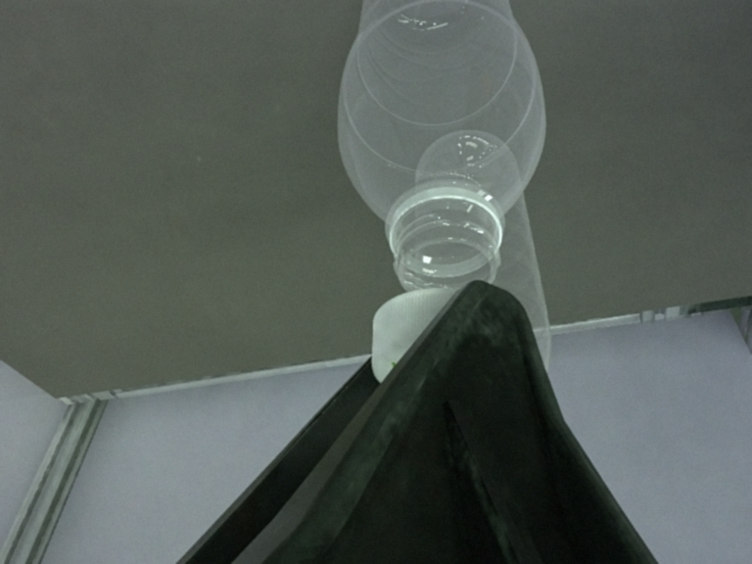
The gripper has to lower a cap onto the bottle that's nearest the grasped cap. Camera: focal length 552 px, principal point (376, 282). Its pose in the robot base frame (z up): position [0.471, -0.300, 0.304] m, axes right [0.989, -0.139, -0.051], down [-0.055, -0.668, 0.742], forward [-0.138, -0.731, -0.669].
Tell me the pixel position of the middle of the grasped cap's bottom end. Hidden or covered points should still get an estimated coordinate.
(439, 325)
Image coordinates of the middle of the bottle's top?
(446, 273)
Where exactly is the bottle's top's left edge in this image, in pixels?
(397, 275)
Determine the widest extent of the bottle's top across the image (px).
100
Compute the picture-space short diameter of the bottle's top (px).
67
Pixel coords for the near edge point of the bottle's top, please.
(445, 237)
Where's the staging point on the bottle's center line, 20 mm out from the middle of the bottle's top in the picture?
(449, 337)
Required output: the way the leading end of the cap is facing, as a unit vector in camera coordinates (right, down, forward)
[0.05, -0.81, 0.59]
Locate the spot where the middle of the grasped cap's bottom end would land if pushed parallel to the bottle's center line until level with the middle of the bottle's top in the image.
(437, 269)
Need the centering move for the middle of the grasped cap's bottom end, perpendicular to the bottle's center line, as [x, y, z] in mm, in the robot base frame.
[2.2, -1.6, 0.0]
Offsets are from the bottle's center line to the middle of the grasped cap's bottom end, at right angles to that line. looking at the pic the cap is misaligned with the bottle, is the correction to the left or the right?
to the right
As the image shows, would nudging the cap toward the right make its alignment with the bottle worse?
No
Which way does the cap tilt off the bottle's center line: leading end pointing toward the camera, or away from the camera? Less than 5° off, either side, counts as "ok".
toward
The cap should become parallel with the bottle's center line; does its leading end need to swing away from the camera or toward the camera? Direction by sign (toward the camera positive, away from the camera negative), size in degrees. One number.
-6
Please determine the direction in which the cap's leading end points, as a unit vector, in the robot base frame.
[0.02, 0.10, -0.99]
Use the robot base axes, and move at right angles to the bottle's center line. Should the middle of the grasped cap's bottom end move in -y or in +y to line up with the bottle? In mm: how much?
1.6 mm -y
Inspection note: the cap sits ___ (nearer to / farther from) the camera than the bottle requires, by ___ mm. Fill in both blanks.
Nearer to, 1.5 mm
